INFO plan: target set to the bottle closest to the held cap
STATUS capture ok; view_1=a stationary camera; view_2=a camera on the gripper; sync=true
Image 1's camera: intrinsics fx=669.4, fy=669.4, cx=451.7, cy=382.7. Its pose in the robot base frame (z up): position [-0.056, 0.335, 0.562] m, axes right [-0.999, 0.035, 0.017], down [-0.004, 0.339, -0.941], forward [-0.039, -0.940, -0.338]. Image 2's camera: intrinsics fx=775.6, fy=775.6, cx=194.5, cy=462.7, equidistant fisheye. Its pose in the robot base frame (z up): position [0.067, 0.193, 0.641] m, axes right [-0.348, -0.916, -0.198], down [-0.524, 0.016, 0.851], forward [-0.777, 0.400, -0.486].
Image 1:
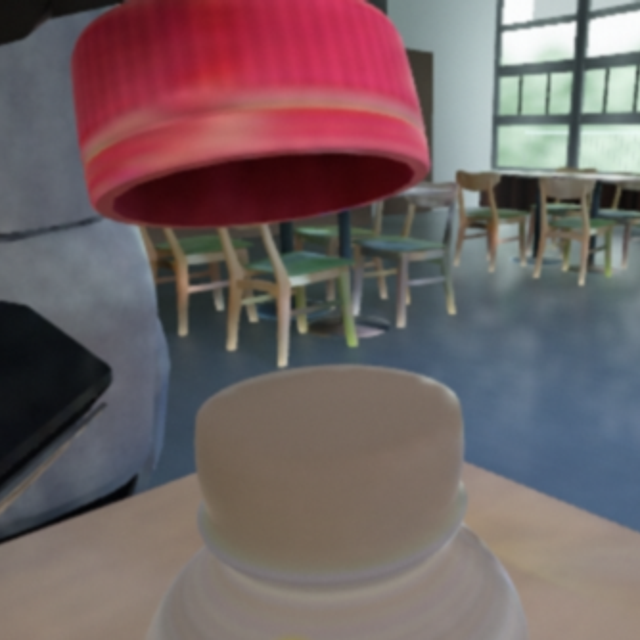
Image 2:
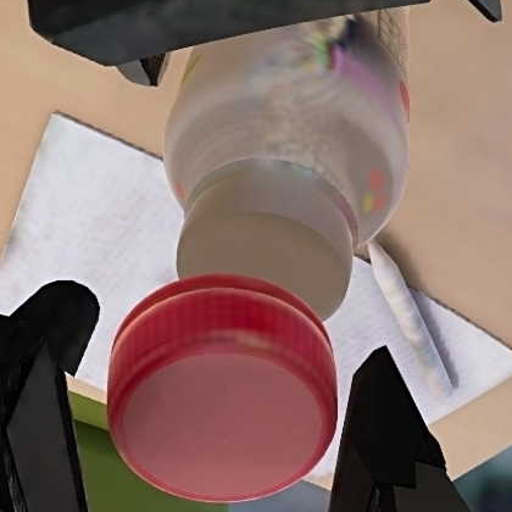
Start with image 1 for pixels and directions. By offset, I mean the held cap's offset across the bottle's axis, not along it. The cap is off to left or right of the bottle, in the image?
Left
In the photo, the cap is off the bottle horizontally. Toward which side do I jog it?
The right side
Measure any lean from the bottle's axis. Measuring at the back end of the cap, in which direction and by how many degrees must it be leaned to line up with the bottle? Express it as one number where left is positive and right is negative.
-7°
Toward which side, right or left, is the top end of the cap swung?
left
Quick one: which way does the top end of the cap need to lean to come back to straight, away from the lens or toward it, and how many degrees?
Toward the lens, 16°
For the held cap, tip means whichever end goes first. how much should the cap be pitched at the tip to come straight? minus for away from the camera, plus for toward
-16°
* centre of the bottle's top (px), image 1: (332, 404)
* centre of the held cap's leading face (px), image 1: (271, 195)
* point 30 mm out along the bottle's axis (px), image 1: (322, 189)
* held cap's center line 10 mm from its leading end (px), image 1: (256, 115)
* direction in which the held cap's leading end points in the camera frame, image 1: [0.16, 0.98, 0.10]
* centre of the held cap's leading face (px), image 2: (222, 366)
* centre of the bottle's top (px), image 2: (261, 277)
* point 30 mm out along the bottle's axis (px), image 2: (237, 389)
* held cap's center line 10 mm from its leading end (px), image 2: (222, 401)
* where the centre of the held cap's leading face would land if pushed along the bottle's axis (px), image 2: (246, 257)
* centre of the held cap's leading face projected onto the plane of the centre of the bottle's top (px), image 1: (286, 407)
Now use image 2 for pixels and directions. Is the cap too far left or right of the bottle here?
left
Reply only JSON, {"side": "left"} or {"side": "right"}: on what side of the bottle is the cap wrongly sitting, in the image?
{"side": "left"}
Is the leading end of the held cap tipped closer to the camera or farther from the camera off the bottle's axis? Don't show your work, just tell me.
farther
